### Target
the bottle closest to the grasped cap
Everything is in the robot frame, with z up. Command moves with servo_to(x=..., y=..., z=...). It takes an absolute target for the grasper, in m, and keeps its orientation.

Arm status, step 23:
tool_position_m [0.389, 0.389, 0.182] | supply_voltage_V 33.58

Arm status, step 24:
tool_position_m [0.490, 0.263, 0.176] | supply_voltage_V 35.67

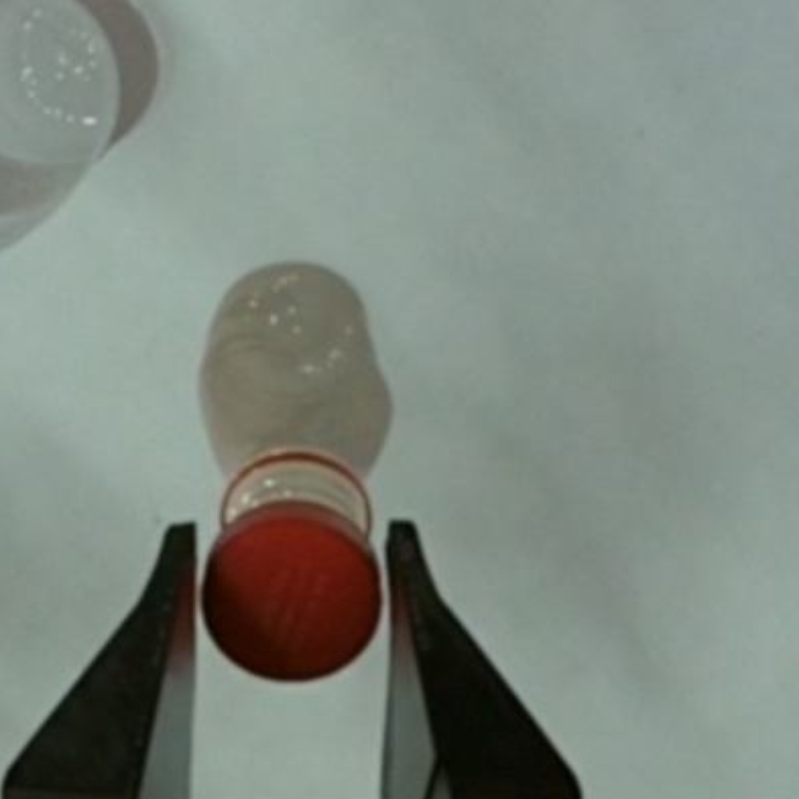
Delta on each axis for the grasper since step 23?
[0.101, -0.126, -0.006]
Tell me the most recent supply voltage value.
35.67 V
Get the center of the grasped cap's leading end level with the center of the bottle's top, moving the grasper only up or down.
servo_to(x=0.490, y=0.263, z=0.150)
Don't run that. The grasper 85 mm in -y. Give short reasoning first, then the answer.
Now at [0.490, 0.263, 0.176]
Move by [0.000, -0.085, 0.000]
x: 0.490 + 0.000 = 0.490
y: 0.263 - 0.085 = 0.178
z: 0.176 + 0.000 = 0.176
So: servo_to(x=0.490, y=0.178, z=0.176)
